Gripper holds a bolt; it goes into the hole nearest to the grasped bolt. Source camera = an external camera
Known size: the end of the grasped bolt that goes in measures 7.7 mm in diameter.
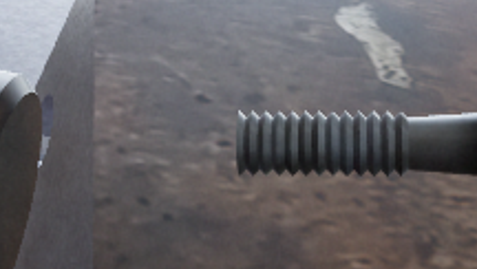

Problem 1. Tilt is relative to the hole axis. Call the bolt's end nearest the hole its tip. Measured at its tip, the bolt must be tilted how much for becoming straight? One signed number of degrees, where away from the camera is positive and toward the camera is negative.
-4°
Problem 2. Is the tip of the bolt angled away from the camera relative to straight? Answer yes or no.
yes
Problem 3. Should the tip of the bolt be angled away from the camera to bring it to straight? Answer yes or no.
no
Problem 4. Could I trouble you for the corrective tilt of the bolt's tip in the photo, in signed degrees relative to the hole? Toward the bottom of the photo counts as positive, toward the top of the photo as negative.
-10°
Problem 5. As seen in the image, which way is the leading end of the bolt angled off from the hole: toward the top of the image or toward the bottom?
bottom
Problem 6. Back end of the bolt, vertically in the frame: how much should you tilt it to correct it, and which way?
10°, down
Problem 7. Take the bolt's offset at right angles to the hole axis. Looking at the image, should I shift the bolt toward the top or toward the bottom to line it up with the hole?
Shift it toward the bottom of the image.
